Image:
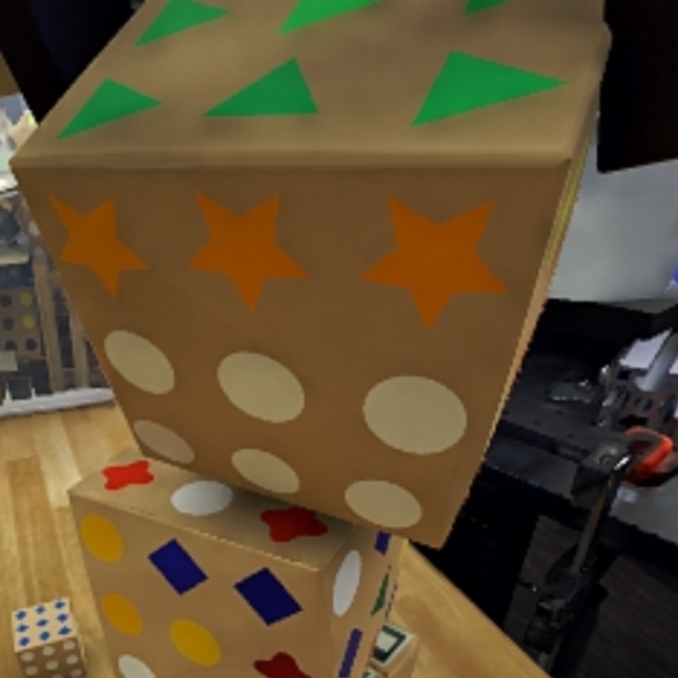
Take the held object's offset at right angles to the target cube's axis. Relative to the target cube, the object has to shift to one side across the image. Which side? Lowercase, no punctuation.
left
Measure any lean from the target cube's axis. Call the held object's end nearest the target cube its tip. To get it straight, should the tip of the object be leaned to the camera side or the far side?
Lean it 21.8° to the camera side.
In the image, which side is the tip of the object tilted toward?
Right
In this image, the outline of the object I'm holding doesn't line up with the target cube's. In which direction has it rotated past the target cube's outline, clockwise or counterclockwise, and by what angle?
Counterclockwise, 1.7°.
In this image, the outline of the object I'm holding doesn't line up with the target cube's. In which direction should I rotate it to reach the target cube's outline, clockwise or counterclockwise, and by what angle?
Clockwise, 1.7°.
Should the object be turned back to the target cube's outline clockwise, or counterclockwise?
clockwise
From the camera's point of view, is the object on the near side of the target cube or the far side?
The near side.
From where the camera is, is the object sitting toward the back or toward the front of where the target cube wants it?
front
